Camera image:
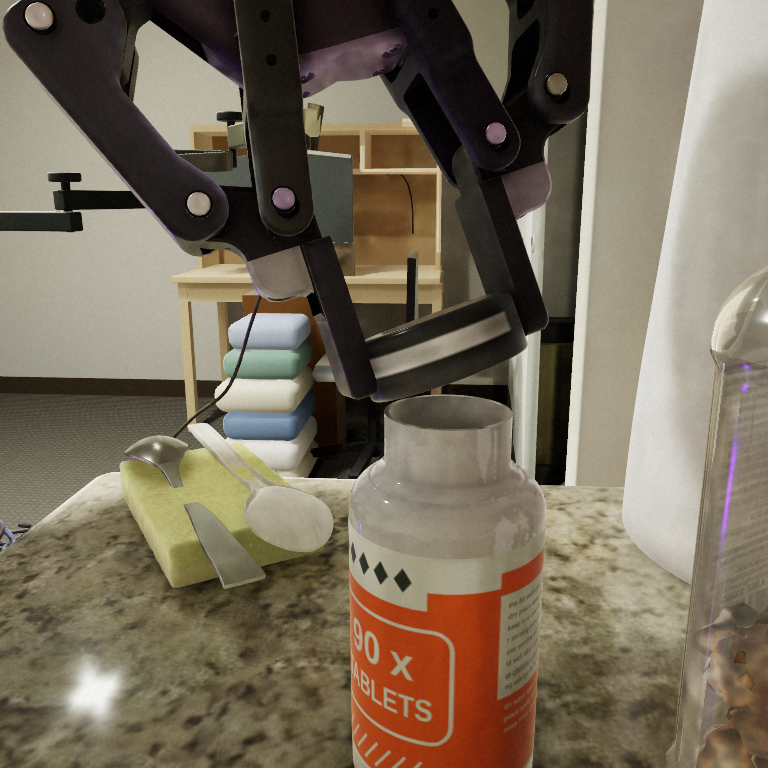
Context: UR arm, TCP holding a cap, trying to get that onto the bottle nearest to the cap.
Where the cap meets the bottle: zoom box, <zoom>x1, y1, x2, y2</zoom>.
<zoom>340, 250, 600, 510</zoom>
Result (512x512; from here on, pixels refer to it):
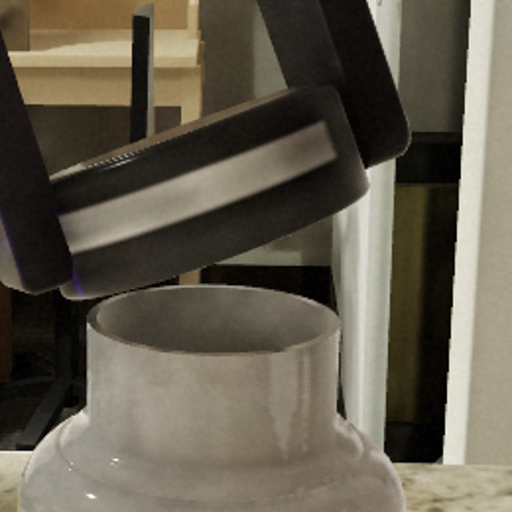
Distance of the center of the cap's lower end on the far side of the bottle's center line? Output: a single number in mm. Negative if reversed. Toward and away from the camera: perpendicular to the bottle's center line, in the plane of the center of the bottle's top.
-0.5
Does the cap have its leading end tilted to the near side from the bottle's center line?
yes
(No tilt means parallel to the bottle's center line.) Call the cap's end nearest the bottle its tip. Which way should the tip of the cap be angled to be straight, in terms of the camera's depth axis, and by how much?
Away from the camera, 7°
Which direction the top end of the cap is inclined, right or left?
It is inclined to the left.
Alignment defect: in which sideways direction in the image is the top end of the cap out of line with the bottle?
Left
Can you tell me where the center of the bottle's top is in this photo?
(212, 317)
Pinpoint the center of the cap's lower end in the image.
(215, 242)
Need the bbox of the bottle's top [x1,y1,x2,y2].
[86, 284, 337, 356]
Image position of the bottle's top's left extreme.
(86, 314)
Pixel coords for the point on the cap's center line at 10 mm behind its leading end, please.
(188, 166)
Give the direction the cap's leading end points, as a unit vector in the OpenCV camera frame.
[0.34, 0.93, 0.09]
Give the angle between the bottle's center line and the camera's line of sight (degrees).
74 deg
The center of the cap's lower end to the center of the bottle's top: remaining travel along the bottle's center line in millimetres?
9.8 mm
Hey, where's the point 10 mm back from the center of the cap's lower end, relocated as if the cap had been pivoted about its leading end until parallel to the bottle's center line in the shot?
(217, 163)
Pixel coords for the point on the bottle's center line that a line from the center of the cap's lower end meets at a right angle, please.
(214, 241)
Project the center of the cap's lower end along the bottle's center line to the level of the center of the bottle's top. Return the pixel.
(214, 318)
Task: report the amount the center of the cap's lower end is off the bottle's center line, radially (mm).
0.6 mm
